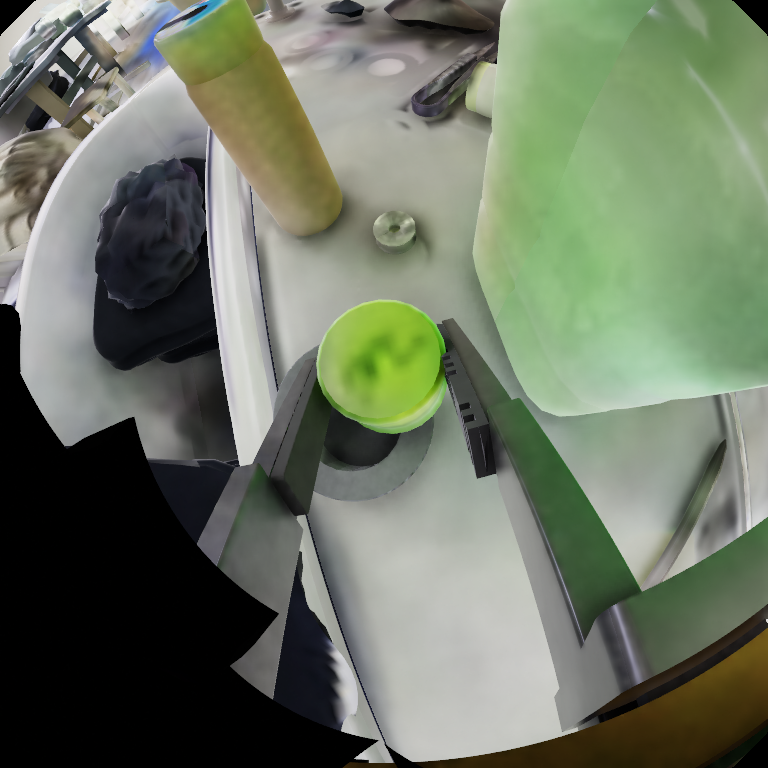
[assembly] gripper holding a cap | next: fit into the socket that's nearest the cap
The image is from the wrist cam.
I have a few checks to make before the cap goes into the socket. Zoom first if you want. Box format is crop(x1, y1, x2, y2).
crop(220, 180, 570, 530)
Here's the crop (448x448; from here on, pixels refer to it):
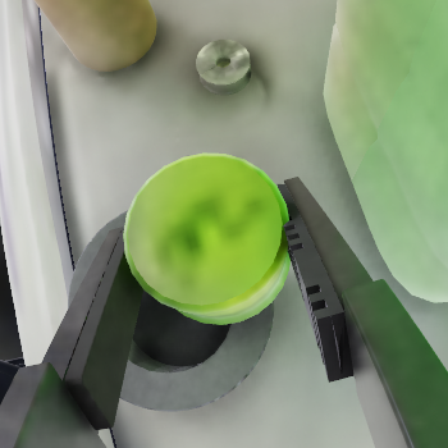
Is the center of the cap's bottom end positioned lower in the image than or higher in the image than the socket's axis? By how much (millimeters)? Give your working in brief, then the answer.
Leading end at (220, 254), socket at (164, 304)
Gap along the axis ≈ 3.5 mm
Pushed straight in, it lands at (222, 256)
Its miss has a component of 47.4 px toward the top of the picture
Scale that way ≈ 3.65 px/mm
Offset = 47.4 / 3.65 = 13.0 mm
=> Higher, 13.0 mm
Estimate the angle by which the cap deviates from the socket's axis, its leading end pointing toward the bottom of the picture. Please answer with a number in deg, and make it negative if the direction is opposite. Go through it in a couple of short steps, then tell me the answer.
Leading end at (220, 254)
30 mm back along its center line: (195, 225)
If it were straight, that would be at (203, 232)
The difference has a component of 7.6 px toward the top of the picture
At about 4.86 px/mm, that's 7.6 / 4.86 = 1.6 mm
Its back end leans asin(1.6 / 30) = 3° that way, so its leading end points toward the bottom of the picture
=> +3
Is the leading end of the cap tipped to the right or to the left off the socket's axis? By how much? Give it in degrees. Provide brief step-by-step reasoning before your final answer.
Leading end at (220, 254)
30 mm back along its center line: (195, 225)
If it were straight, that would be at (203, 232)
The difference has a component of 8.0 px to the left
At about 4.91 px/mm, that's 8.0 / 4.91 = 1.6 mm
Its back end leans asin(1.6 / 30) = 3° that way, so its leading end points to the right
=> Right, 3 deg
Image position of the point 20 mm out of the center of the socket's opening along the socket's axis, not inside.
(144, 301)
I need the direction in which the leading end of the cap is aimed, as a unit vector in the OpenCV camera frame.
[0.19, 0.19, 0.96]
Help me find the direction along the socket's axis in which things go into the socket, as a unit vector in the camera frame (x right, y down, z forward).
[0.14, 0.14, 0.98]
